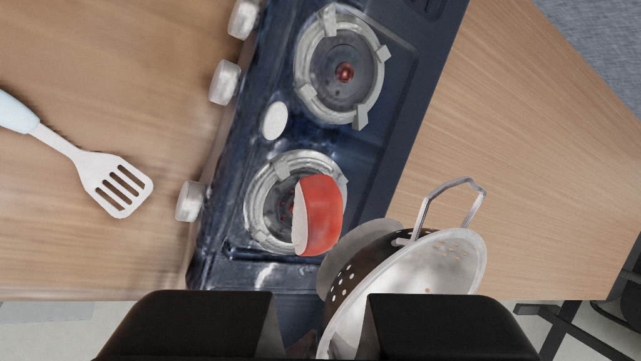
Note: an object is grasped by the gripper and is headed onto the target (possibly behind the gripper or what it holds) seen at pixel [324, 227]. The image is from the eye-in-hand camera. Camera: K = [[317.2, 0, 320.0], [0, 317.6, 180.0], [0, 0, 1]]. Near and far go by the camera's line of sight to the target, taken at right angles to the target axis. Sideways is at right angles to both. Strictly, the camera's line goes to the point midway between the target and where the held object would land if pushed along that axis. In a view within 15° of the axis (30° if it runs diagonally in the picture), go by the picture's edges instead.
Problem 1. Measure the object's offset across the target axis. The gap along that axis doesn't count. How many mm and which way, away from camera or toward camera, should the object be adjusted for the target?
5.5 mm toward the camera.

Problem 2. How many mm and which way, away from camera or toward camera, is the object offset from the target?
5.5 mm away from the camera.

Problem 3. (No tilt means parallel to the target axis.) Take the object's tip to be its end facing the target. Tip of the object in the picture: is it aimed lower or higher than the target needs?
higher

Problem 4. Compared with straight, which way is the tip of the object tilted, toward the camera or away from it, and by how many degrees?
Toward the camera, 9°

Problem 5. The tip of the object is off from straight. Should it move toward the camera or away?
away

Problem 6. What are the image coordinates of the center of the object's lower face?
[363, 262]

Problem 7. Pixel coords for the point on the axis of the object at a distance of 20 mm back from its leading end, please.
[385, 288]

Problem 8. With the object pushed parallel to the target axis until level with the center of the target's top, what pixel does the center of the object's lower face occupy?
[328, 232]
